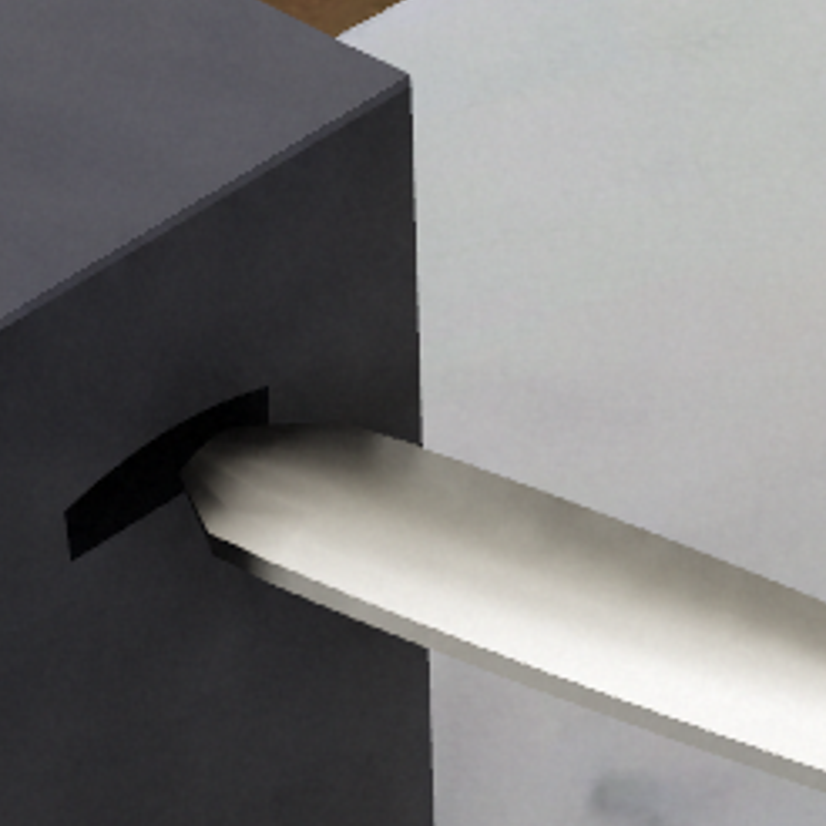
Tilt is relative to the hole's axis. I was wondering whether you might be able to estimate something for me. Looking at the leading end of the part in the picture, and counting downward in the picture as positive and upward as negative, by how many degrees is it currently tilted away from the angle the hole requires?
+6°
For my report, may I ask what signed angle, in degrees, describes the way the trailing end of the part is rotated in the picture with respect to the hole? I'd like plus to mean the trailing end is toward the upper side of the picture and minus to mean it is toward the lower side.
+6°
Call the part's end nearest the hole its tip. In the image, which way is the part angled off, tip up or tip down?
Tip down
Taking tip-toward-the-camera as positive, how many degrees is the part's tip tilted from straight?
7 degrees
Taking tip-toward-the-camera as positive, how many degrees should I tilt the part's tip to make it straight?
-7 degrees
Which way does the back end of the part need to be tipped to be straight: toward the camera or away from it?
The back end needs to be tipped toward the camera.
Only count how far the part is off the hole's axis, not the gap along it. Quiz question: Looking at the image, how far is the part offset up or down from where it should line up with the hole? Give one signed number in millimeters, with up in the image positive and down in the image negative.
+1.8 mm
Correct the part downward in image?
Yes
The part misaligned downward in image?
No
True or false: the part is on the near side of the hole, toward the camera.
True
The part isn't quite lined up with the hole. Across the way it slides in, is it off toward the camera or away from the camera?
toward
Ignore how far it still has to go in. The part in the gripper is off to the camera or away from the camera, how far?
To the camera, 1.6 mm.
